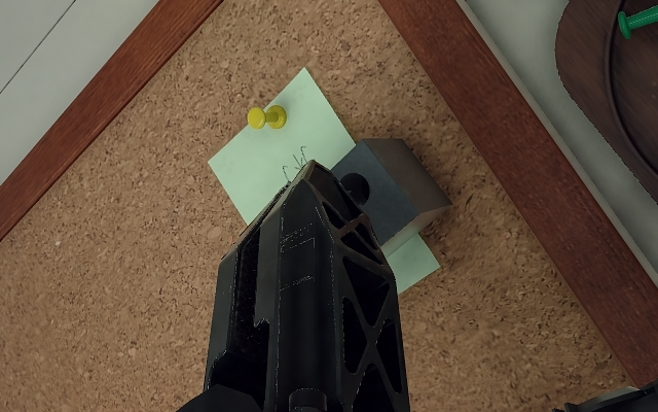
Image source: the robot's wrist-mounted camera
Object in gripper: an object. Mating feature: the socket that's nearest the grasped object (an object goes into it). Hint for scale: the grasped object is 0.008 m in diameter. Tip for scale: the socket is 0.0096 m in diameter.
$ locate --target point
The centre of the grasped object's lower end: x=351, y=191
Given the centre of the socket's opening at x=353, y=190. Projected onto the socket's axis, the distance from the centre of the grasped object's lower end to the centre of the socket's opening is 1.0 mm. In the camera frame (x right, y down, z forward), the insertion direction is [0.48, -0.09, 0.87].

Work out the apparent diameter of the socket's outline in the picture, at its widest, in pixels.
36 px
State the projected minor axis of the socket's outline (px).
32 px
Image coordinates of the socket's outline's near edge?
x=369, y=188
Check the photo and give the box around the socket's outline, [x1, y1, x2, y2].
[337, 172, 369, 208]
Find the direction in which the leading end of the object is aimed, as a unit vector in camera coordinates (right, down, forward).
[0.57, -0.15, 0.81]
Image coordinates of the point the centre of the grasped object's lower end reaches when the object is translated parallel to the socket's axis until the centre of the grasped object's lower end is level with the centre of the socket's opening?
x=353, y=190
